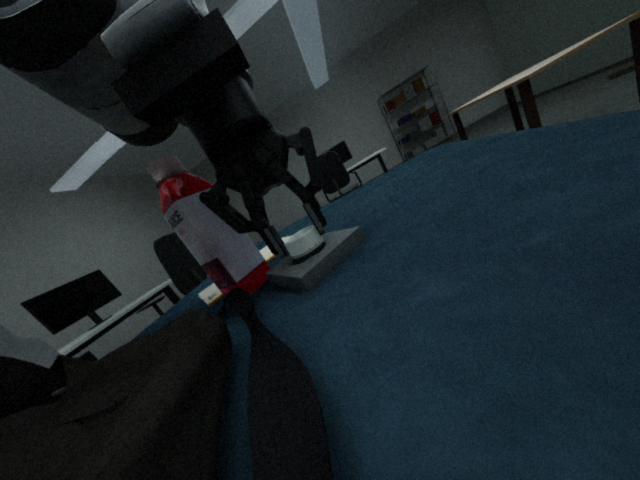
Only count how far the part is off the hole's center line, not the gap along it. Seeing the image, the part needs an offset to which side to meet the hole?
The left
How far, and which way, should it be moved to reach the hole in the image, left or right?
2.0 mm left
